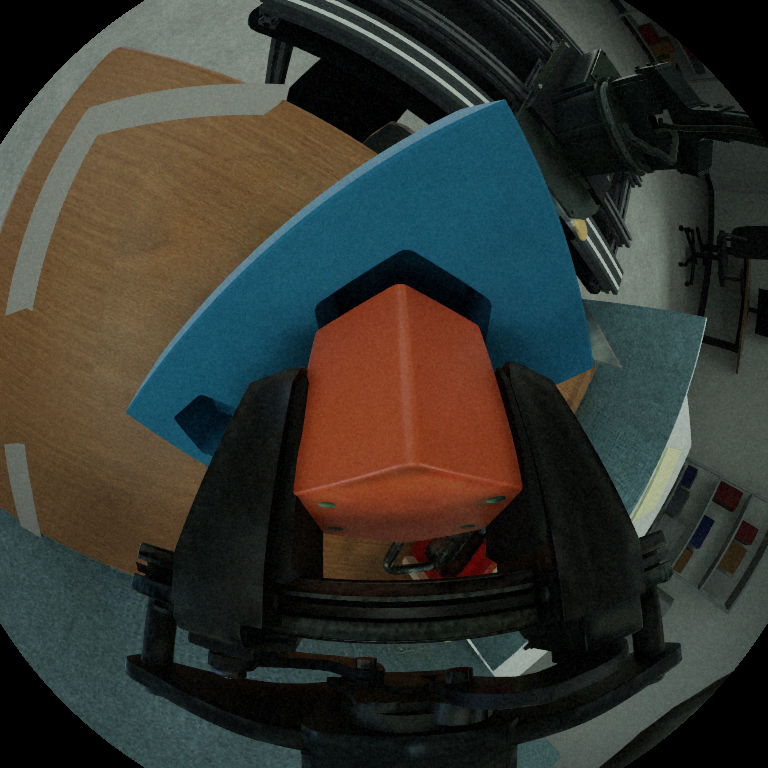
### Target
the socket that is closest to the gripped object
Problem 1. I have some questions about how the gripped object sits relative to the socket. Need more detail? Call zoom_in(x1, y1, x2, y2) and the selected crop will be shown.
zoom_in(260, 190, 670, 600)
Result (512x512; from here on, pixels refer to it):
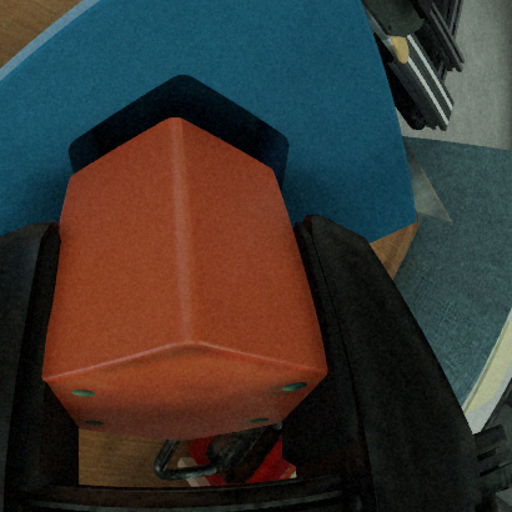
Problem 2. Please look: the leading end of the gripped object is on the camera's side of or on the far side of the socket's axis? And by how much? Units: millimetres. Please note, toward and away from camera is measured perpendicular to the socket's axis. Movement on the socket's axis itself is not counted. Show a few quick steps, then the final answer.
Leading end at [175, 213], socket at [183, 189]
Gap along the axis ≈ 2.0 mm
Pushed straight in, it lands at [175, 206]
Its miss has a component of 16.5 px away from the camera
Scale that way ≈ 3.87 px/mm
Offset = 16.5 / 3.87 = 4.3 mm
Answer: Far side, 4.3 mm
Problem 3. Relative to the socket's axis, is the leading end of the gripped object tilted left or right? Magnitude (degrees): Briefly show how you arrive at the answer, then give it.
Leading end at [175, 213]
30 mm back along its center line: [182, 353]
If it were straight, that would be at [182, 348]
The difference has a component of 0.1 px left
At about 6.63 px/mm, that's 0.1 / 6.63 = 0.0 mm
Its tail end leans asin(0.0 / 30) = 0° that way
Answer: 0°
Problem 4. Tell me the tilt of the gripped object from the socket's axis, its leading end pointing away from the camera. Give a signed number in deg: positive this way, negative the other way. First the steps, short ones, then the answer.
If it were straight, the gripped object would be seen about 42° from end-on
It's seen about 45° from end-on
Its tail end leans 45 - 42 = 3° away from the camera, so its leading end points towards the camera
Answer: -3
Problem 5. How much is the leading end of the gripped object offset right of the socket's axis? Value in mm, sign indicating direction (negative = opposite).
-1.9
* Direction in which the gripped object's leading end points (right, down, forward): [0.00, -0.76, 0.65]
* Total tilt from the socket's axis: 4°
